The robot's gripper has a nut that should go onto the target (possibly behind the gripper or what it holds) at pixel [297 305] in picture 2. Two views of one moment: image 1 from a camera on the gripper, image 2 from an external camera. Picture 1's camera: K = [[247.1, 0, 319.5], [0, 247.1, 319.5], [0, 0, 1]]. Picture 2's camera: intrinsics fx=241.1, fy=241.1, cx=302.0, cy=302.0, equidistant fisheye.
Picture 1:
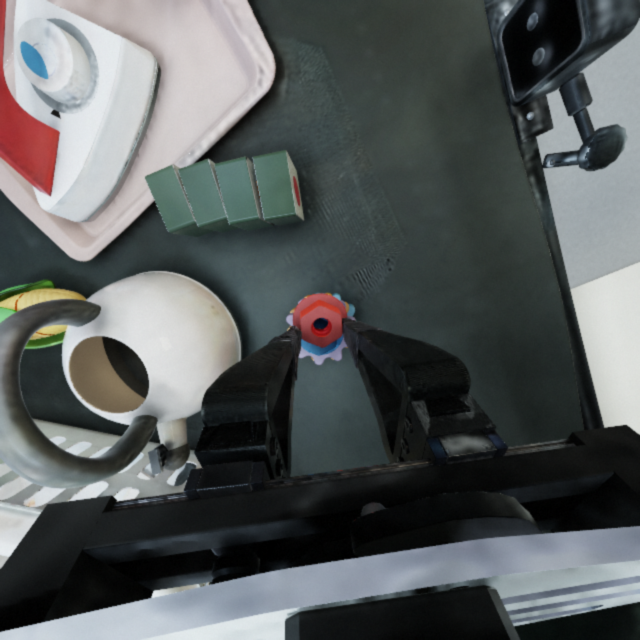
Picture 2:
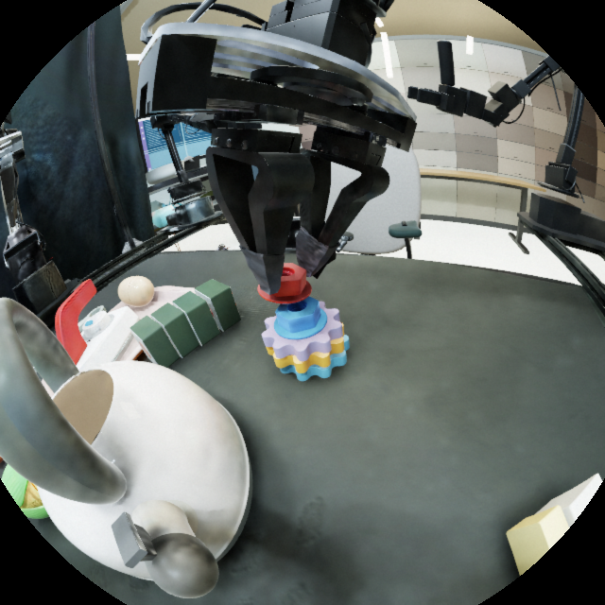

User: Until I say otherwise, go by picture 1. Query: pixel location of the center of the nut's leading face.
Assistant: [320, 319]
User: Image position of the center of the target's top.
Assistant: [318, 337]
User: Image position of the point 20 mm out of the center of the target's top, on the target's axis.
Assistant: [315, 347]
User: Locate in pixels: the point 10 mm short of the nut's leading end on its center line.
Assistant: [321, 325]
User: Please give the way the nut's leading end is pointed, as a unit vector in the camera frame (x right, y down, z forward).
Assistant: [-0.07, -0.38, 0.92]
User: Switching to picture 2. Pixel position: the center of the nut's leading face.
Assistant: [284, 289]
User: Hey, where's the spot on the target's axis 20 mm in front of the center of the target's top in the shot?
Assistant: [291, 276]
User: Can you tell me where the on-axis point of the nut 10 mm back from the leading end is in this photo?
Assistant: [284, 275]
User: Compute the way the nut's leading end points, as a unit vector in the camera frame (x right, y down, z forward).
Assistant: [-0.05, 0.83, 0.56]
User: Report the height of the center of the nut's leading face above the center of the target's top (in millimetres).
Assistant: 5.7 mm
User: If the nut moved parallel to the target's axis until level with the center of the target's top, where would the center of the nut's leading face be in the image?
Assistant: [286, 297]
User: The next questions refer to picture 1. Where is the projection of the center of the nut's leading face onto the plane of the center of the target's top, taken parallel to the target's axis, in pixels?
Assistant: [320, 317]
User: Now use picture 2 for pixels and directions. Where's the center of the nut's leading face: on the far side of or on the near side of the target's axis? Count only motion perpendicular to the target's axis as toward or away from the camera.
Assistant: far side
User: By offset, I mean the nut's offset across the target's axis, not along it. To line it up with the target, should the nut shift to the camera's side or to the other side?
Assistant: the camera's side
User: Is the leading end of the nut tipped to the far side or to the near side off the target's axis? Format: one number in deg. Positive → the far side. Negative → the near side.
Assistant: +3
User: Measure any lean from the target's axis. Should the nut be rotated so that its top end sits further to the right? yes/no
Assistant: no
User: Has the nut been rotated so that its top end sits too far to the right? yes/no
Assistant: yes
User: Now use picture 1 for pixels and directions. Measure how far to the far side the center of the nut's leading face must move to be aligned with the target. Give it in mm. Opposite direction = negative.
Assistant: +13.6
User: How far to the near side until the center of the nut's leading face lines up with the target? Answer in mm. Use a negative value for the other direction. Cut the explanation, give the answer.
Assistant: -13.6
